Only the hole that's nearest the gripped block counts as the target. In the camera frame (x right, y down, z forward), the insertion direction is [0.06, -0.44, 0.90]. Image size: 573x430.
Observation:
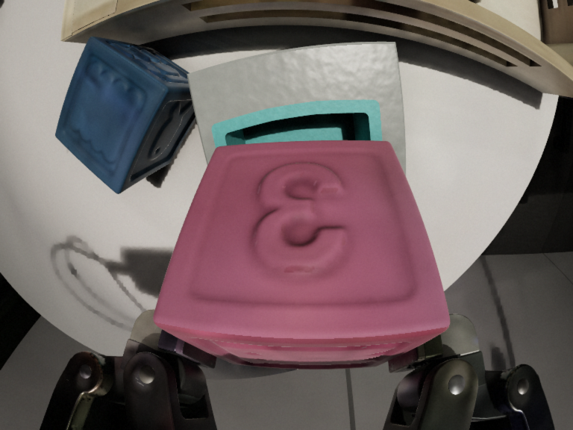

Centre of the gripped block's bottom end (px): (305, 201)
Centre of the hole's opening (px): (305, 188)
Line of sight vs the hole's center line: 20°
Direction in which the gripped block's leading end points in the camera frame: [0.06, -0.76, 0.65]
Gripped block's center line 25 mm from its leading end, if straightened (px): (306, 238)
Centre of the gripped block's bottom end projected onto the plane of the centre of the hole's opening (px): (304, 188)
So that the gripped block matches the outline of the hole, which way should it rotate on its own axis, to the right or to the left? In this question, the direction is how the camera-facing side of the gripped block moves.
Left
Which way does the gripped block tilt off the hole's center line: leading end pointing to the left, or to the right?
Right
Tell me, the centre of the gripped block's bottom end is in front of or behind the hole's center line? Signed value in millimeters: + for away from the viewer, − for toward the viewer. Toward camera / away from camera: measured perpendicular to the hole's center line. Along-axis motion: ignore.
-0.2
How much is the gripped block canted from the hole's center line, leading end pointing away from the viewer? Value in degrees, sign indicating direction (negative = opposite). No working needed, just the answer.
-23
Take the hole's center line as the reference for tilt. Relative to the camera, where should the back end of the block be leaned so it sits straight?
Toward the camera
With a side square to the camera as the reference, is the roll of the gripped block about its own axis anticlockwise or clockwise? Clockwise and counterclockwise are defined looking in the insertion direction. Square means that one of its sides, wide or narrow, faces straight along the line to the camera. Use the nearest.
Anticlockwise
